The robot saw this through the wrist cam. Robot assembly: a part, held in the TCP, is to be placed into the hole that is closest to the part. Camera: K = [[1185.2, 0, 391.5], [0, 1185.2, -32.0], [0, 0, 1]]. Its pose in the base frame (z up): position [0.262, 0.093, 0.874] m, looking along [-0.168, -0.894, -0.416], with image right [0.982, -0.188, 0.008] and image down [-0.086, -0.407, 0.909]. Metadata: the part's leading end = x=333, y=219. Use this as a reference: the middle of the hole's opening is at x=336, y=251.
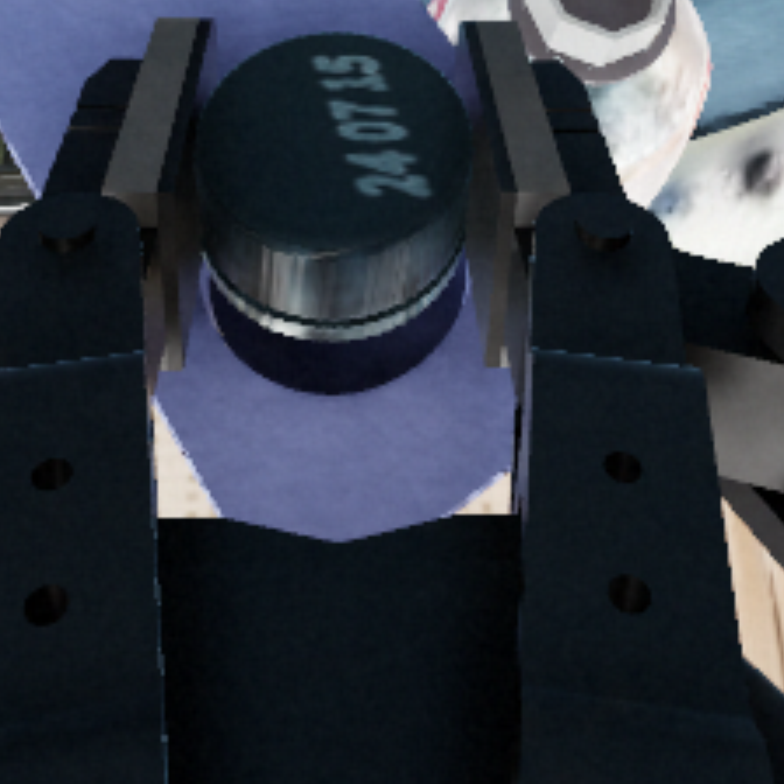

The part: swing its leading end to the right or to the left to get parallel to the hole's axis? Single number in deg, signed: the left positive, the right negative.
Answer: -2
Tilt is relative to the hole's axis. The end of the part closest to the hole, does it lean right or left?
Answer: It leans left.
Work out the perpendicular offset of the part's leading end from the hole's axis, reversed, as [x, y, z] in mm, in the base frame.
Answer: [0.2, 0.0, 1.6]
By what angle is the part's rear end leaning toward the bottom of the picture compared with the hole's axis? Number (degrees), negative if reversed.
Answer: -20
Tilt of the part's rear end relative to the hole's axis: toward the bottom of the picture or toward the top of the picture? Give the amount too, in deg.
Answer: 20 degrees up
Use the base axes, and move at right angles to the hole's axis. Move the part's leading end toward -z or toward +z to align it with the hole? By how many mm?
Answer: 1.6 mm +z
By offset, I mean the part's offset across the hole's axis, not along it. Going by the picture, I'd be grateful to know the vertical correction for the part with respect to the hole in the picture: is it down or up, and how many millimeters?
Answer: Down, 1.6 mm
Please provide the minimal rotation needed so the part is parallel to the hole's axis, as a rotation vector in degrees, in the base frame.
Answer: [20, -4, 2]
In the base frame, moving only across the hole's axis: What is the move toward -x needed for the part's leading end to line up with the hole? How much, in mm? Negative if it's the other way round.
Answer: -0.2
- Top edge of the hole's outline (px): x=339, y=117
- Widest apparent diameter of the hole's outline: 280 px
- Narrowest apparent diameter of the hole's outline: 269 px
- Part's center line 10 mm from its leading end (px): x=336, y=170
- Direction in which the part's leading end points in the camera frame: [-0.06, 0.70, 0.71]
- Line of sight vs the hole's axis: 11 degrees
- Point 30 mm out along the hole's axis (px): x=331, y=191
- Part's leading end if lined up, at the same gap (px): x=335, y=233
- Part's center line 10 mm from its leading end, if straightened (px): x=332, y=199
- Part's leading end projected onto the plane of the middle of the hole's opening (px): x=335, y=237
